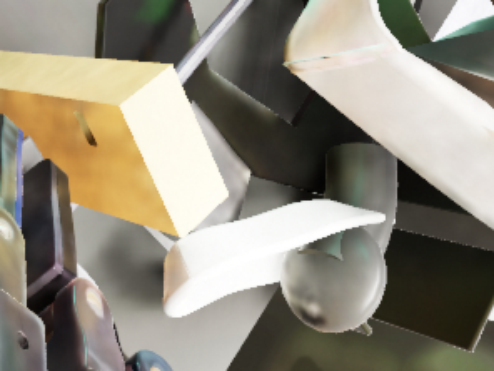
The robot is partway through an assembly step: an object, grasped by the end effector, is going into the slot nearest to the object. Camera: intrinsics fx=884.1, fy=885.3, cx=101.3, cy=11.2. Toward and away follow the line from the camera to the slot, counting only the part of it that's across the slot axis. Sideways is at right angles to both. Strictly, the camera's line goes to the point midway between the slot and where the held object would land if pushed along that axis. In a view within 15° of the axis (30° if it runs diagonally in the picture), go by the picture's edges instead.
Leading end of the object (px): (37, 148)
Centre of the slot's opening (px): (85, 129)
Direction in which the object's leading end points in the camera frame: [0.81, -0.54, 0.20]
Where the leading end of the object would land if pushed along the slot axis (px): (65, 126)

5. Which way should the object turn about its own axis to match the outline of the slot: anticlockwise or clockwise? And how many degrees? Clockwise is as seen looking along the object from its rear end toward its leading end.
Clockwise, 1 degree

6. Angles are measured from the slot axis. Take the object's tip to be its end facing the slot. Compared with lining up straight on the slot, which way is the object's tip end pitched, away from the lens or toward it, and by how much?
Toward the lens, 19°

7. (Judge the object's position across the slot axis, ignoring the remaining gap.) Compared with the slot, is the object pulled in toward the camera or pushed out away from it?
Pushed out
